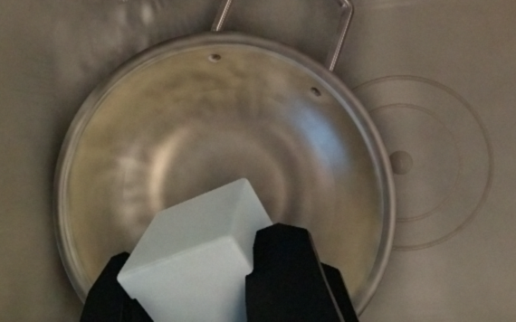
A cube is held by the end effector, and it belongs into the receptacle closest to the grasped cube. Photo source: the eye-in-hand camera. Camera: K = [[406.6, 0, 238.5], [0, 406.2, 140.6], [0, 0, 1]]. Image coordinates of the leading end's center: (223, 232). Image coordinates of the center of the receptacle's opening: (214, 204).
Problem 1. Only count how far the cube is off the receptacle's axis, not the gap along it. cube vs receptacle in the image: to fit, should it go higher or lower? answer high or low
high

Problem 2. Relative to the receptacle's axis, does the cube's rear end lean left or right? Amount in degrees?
1° left

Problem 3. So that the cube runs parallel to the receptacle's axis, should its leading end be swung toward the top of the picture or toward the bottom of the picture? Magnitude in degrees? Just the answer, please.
23° down

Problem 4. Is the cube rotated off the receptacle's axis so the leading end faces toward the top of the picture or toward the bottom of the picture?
up

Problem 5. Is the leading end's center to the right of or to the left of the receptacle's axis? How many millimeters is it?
6 mm right

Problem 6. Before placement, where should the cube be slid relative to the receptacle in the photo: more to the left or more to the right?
It should be slid more to the left.
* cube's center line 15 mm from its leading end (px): (211, 275)
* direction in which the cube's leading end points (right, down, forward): [0.13, -0.38, 0.92]

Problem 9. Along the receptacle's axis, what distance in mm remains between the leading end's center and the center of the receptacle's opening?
Can't tell exactly when looking along the axis: roughly 11 to 24 mm. A look from the side would help.
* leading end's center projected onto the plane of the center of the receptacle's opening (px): (233, 219)
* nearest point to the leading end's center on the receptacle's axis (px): (201, 215)
